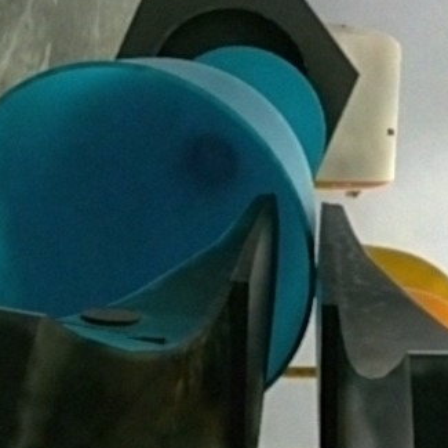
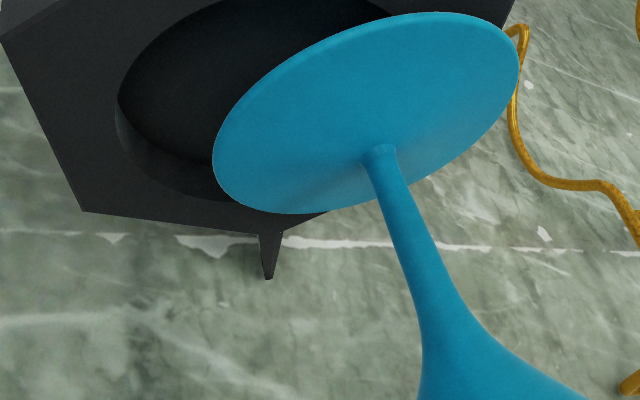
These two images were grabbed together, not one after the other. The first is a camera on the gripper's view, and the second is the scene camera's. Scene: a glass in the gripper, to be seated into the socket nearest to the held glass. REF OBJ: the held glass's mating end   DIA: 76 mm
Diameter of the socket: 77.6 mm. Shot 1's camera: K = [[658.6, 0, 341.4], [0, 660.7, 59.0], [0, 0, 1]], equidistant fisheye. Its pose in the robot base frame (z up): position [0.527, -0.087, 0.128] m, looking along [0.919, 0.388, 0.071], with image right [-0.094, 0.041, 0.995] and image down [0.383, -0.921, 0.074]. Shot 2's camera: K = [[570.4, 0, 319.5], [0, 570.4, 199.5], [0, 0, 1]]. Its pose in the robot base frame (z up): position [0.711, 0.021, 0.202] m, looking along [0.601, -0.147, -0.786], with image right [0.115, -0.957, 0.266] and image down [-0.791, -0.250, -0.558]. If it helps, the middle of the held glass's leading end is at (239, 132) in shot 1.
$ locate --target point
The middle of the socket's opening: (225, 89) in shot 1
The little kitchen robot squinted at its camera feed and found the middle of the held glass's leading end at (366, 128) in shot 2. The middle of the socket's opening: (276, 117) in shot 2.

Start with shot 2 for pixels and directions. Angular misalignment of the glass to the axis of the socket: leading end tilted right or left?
Left
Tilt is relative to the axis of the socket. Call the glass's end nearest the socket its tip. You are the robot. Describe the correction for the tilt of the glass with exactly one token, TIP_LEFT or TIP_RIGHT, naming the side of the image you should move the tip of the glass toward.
TIP_RIGHT
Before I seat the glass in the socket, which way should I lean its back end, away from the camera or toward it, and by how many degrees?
Toward the camera, by 6.5 degrees.
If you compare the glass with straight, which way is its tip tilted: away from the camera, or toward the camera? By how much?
Toward the camera, 6.5 degrees
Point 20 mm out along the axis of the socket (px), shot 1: (220, 89)
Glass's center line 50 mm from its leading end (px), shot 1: (218, 154)
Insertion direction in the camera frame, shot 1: [-0.07, 0.04, 1.00]
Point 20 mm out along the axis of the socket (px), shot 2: (292, 181)
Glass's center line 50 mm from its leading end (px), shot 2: (446, 324)
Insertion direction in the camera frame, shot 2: [-0.22, -0.83, 0.51]
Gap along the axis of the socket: 11.3 mm
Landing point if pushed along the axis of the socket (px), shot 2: (354, 95)
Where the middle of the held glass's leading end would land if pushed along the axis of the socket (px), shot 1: (241, 130)
